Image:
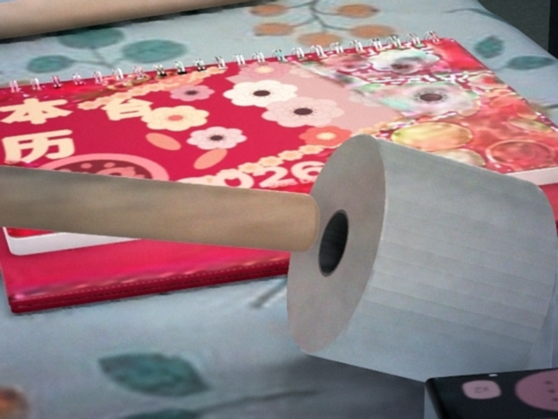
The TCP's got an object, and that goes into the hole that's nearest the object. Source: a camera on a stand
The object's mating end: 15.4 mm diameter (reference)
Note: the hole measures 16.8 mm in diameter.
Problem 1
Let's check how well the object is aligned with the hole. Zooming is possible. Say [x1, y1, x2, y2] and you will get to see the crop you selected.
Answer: [110, 60, 390, 340]
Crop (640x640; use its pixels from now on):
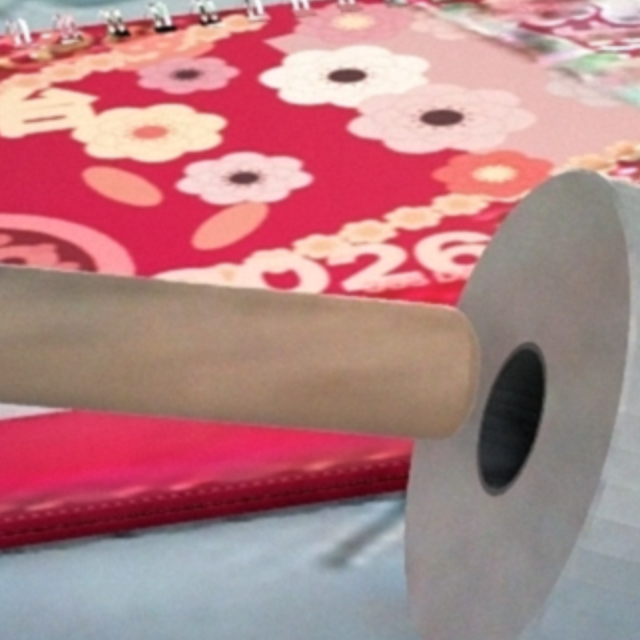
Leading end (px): [477, 376]
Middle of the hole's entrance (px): [511, 418]
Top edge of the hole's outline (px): [530, 348]
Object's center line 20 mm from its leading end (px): [305, 361]
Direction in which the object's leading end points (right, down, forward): [0.98, 0.09, 0.20]
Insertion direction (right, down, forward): [0.91, 0.24, 0.34]
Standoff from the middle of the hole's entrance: 7.9 mm
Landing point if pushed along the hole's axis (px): [538, 392]
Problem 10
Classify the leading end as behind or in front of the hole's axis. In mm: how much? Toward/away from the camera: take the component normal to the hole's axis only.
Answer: 6.1 mm in front
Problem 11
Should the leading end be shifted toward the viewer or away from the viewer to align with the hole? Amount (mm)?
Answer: 6.1 mm away
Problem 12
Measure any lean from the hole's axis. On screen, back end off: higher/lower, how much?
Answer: Lower, 10°
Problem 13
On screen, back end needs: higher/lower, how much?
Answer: Higher, 10°
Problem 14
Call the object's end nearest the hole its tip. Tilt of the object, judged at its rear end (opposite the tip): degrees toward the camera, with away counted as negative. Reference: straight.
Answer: -8°
